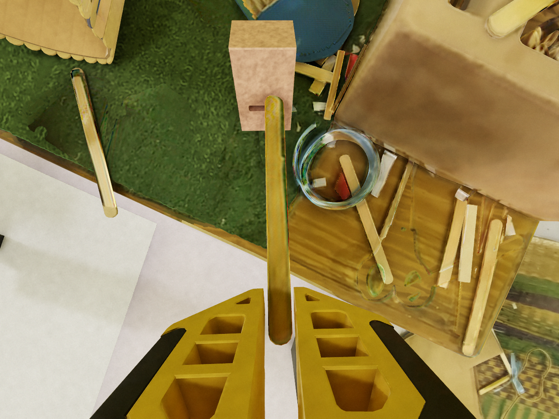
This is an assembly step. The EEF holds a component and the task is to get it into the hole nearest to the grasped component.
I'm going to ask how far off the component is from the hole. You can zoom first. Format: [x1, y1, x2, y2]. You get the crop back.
[220, 40, 340, 160]
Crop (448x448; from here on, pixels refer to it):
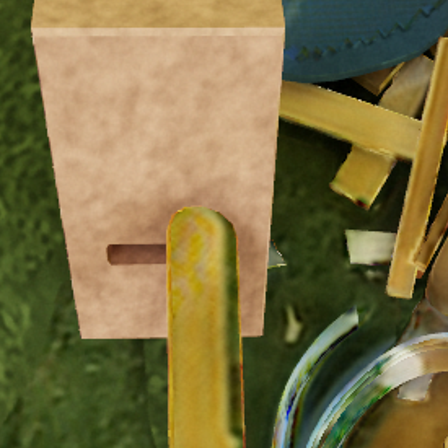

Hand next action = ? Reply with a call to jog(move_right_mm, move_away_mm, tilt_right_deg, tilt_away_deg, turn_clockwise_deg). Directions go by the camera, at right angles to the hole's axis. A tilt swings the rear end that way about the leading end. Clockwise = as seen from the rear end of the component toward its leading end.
jog(-7.9, 9.3, 0, -16, -12)

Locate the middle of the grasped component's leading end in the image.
(201, 208)

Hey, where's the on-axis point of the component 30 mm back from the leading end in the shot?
(206, 411)

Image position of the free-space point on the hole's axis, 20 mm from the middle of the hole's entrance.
(145, 352)

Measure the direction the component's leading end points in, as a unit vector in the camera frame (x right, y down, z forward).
[-0.03, -0.97, 0.23]

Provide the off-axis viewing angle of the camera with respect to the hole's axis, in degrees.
38°

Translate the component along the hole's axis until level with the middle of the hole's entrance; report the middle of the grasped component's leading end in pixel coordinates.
(200, 195)

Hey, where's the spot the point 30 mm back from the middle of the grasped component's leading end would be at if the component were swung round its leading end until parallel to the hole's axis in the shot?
(208, 369)

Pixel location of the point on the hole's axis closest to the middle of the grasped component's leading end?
(145, 267)
